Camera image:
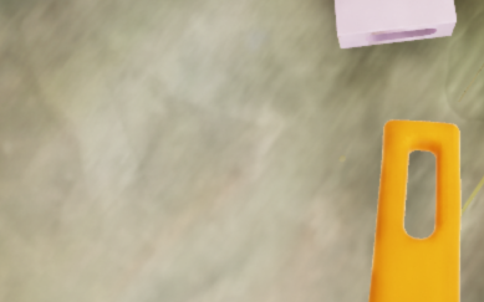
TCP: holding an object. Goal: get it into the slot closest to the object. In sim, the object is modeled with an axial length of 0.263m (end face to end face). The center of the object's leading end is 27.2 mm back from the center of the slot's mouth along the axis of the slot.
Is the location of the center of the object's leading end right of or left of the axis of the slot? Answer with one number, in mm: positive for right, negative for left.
3

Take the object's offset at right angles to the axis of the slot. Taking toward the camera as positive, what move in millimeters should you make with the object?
-4 mm

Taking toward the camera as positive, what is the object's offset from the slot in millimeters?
4 mm

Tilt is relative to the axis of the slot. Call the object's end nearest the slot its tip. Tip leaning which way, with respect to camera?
Away from the camera.

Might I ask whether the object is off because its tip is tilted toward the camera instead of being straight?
No

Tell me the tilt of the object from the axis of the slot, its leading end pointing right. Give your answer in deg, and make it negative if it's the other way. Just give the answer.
8

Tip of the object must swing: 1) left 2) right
1
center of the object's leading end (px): (422, 124)
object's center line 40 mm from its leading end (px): (416, 268)
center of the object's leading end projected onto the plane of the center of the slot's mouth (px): (409, 30)
